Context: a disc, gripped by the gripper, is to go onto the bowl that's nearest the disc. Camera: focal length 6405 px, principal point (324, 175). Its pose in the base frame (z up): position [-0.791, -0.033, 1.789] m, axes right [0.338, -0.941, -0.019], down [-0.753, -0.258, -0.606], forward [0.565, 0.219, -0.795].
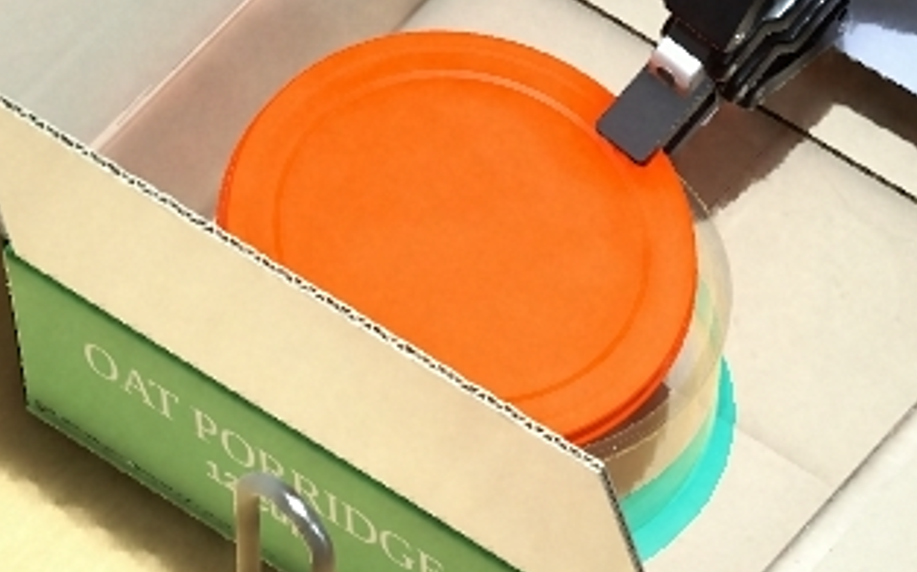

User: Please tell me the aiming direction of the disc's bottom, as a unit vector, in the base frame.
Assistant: [0.06, 0.21, -0.98]
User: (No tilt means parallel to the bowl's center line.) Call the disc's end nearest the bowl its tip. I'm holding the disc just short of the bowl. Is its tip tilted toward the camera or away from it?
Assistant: Away from the camera.
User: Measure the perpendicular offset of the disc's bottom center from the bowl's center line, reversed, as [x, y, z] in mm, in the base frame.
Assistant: [10.9, -13.6, 0.0]
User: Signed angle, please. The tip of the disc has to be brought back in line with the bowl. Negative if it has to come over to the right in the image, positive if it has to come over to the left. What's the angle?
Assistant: -10°
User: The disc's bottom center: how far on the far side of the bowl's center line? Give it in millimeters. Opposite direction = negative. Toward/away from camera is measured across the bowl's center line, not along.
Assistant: -6
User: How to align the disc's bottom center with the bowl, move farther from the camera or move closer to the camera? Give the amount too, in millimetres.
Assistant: 6 mm farther
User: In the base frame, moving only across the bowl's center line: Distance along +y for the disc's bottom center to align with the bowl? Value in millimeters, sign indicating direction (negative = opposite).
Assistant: -14
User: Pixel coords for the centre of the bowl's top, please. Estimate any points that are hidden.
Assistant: (507, 285)
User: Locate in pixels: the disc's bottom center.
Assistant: (457, 248)
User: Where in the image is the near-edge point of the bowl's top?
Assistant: (507, 470)
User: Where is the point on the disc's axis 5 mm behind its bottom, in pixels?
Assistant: (460, 241)
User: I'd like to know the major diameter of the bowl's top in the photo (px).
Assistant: 448
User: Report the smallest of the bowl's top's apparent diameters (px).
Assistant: 359
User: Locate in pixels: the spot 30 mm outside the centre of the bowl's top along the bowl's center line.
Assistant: (507, 231)
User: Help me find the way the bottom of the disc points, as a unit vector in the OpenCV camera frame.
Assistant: [-0.16, 0.49, 0.86]
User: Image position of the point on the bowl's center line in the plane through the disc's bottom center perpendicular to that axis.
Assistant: (507, 234)
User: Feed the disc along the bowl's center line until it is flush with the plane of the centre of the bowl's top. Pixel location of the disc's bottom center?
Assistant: (457, 299)
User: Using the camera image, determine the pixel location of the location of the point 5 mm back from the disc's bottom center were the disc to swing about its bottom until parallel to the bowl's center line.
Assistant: (457, 239)
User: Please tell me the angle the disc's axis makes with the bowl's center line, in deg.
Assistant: 13
